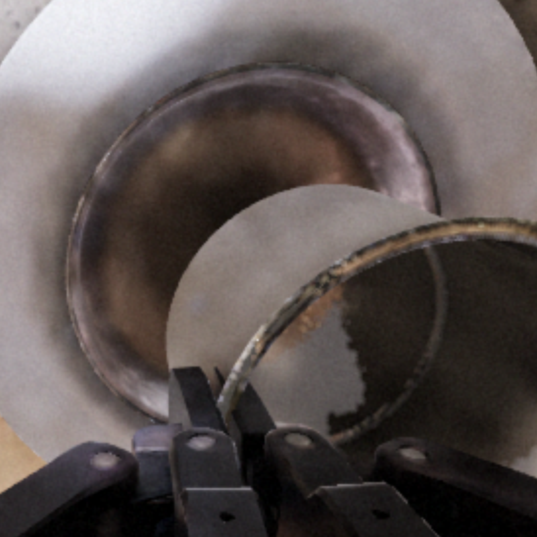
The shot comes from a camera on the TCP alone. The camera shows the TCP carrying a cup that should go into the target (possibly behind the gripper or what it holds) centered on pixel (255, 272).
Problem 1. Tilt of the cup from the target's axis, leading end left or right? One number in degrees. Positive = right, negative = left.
1
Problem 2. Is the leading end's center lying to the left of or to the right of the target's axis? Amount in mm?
right, 9.9 mm
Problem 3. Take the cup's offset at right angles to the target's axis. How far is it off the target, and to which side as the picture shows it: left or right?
9.9 mm to the right
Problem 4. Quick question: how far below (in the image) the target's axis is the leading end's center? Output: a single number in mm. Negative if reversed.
12.3
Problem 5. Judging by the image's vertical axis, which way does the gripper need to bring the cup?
Up
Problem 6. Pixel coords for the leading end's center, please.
(304, 328)
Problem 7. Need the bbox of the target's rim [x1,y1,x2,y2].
[72, 71, 436, 434]
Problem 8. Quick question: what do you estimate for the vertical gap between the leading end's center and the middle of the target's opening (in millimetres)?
24.5 mm
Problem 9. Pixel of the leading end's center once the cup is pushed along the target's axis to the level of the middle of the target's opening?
(279, 306)
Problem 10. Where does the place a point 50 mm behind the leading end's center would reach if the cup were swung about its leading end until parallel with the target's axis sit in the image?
(376, 393)
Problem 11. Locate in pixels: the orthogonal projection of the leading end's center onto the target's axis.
(279, 292)
